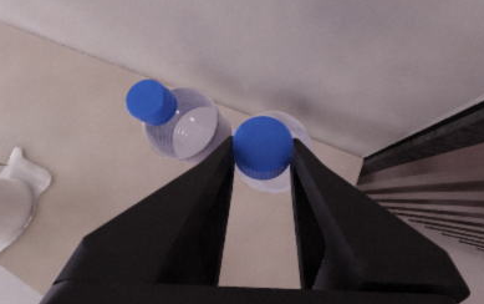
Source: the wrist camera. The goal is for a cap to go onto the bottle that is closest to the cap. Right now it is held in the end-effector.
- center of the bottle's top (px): (264, 134)
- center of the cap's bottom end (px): (262, 151)
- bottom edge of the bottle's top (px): (264, 155)
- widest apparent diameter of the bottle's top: 42 px
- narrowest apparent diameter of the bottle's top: 40 px
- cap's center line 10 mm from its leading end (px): (262, 143)
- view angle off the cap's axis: 21.7 degrees
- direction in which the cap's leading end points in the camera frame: [0.00, 0.47, 0.88]
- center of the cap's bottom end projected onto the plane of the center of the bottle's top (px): (266, 157)
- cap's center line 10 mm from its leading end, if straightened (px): (260, 148)
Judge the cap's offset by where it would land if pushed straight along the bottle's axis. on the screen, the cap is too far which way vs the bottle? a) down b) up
a
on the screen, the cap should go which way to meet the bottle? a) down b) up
b
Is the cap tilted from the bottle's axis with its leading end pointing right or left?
left
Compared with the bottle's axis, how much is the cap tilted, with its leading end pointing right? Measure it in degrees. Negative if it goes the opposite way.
-7.1
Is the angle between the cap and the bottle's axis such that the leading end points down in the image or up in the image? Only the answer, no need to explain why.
down
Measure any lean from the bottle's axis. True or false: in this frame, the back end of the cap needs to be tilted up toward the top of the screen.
False
